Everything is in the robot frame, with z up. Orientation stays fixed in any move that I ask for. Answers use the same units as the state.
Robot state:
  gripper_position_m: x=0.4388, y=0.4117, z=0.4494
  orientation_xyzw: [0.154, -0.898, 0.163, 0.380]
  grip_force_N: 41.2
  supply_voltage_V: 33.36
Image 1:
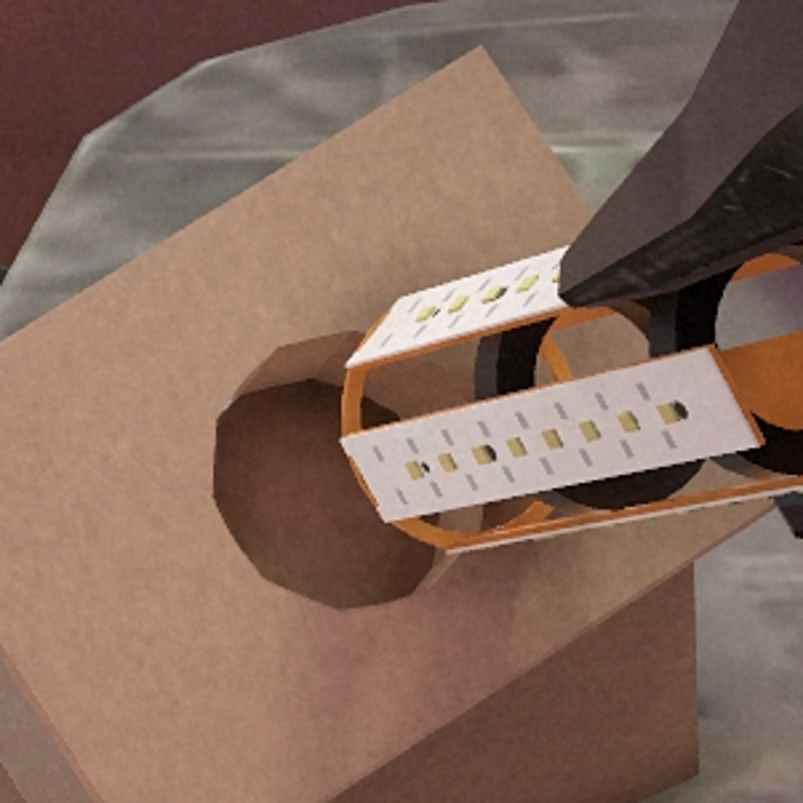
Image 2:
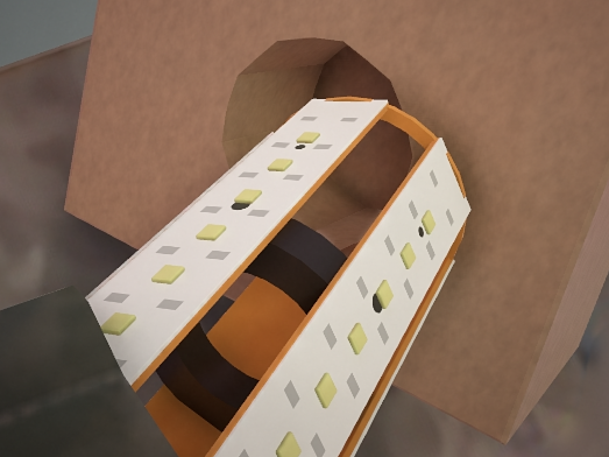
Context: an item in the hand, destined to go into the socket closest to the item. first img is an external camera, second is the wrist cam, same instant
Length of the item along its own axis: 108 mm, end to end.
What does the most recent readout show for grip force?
41.2 N
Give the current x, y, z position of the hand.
x=0.4388, y=0.4117, z=0.4494
